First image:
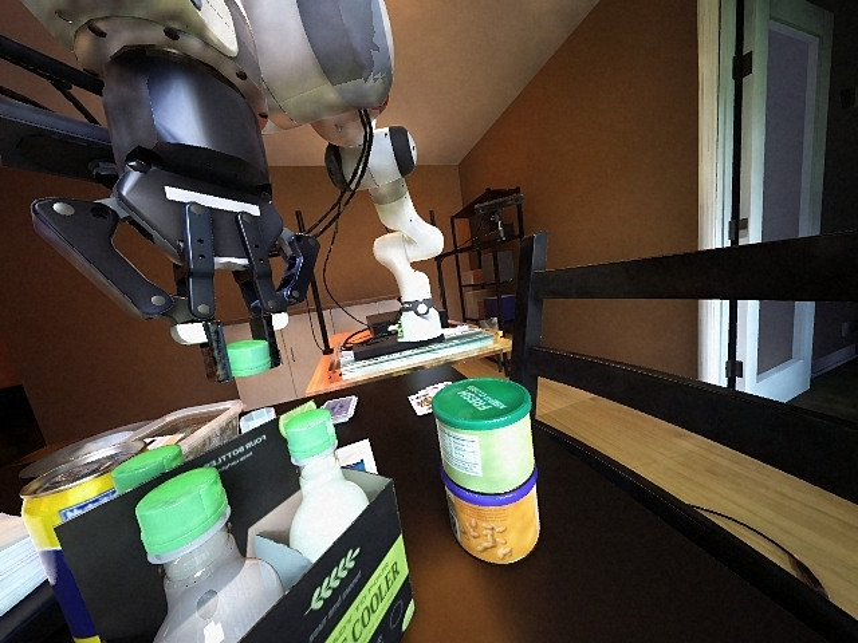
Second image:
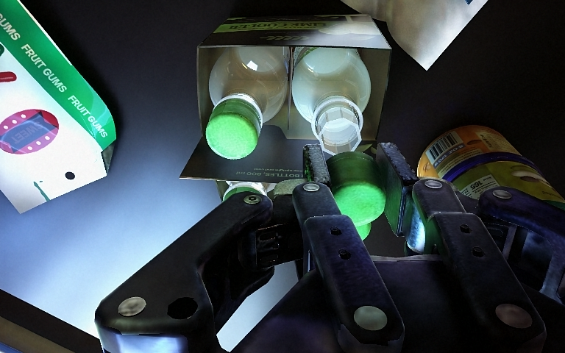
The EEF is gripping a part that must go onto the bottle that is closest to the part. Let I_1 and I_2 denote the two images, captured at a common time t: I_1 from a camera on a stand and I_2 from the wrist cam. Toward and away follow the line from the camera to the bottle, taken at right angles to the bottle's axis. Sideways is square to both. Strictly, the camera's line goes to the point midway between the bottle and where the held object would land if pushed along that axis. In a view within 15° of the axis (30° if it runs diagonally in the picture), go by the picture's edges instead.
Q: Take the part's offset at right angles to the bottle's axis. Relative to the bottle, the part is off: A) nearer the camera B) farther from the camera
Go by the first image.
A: A
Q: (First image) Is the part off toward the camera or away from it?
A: toward
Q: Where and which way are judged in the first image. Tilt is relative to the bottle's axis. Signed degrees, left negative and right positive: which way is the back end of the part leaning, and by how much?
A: +6.1°
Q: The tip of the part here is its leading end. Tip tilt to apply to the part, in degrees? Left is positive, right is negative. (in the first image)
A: -6.1°
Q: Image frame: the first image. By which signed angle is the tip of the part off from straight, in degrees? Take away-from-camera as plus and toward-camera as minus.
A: +7.7°
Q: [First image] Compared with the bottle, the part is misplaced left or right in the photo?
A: Right
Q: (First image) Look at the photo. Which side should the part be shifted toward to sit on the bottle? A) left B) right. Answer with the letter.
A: A
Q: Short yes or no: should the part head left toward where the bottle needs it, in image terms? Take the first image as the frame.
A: Yes
